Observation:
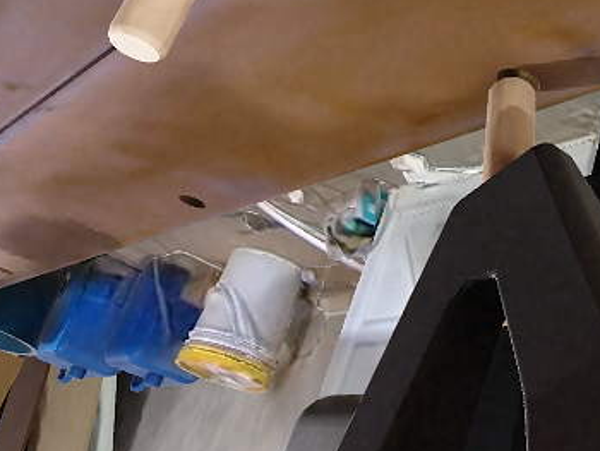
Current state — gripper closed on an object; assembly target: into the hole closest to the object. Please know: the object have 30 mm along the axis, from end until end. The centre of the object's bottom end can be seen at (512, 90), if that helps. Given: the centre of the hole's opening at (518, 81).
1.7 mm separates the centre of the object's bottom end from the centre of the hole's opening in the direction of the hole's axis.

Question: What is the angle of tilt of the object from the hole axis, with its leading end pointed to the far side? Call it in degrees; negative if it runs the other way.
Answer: 16

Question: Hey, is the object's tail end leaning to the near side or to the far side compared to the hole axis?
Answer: near side

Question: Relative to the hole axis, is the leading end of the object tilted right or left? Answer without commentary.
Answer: left

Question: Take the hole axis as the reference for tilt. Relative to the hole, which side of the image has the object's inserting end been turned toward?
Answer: Left
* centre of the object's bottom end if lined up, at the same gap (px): (514, 93)
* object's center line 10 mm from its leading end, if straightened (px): (490, 164)
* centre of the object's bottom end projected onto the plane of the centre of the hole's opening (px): (515, 79)
